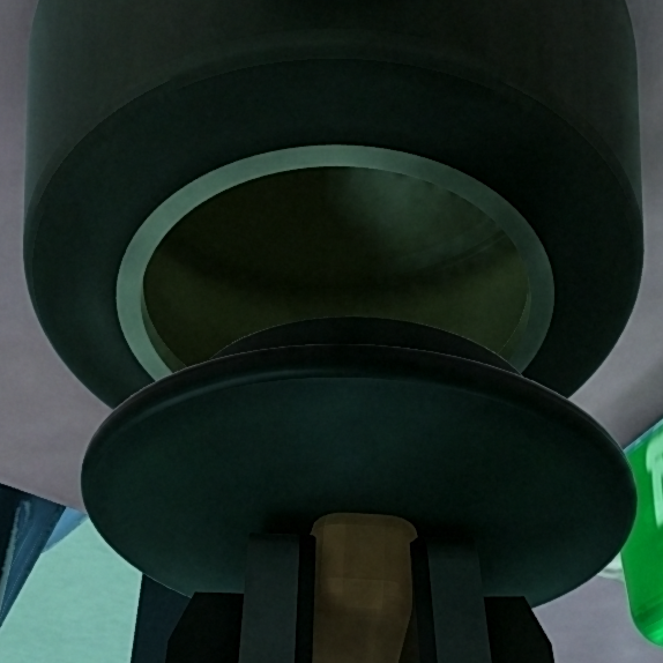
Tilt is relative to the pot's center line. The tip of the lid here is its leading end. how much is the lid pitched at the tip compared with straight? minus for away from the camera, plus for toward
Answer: +4.5°
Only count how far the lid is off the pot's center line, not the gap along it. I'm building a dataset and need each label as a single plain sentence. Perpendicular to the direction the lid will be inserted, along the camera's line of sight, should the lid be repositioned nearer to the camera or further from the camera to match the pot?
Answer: It should be repositioned further from the camera.
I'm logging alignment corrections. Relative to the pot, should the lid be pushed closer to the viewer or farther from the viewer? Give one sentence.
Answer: It should be pushed farther from the viewer.
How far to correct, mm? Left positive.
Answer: 3.0 mm
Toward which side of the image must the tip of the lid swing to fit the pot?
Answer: Left
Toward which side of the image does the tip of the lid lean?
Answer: Right
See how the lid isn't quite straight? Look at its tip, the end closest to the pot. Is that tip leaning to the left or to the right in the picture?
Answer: Right
